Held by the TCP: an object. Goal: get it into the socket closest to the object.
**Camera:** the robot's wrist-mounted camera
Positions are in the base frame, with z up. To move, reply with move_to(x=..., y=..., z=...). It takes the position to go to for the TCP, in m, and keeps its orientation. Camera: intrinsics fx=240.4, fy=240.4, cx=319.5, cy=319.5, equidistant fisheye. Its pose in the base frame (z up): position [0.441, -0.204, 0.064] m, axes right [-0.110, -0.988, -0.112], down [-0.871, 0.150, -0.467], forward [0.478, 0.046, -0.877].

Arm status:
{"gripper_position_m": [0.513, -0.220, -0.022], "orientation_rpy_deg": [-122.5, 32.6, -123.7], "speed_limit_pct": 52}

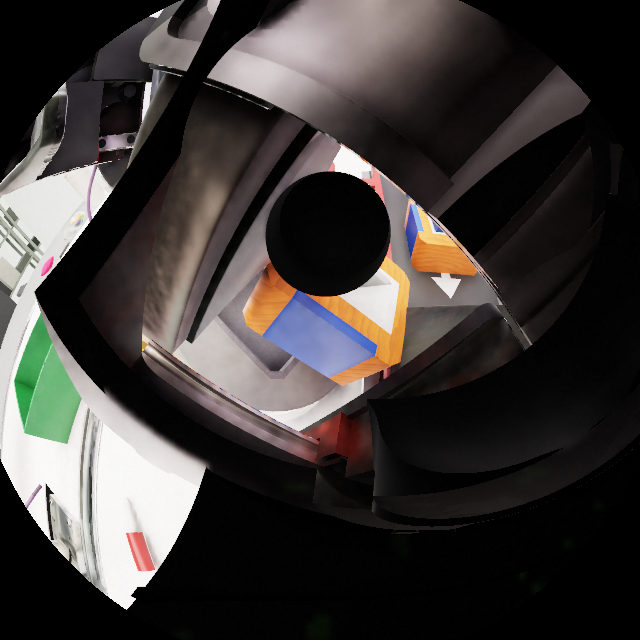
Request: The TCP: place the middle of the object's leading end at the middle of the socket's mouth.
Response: move_to(x=0.530, y=-0.190, z=-0.038)
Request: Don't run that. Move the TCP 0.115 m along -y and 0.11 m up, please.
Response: move_to(x=0.513, y=-0.335, z=0.088)
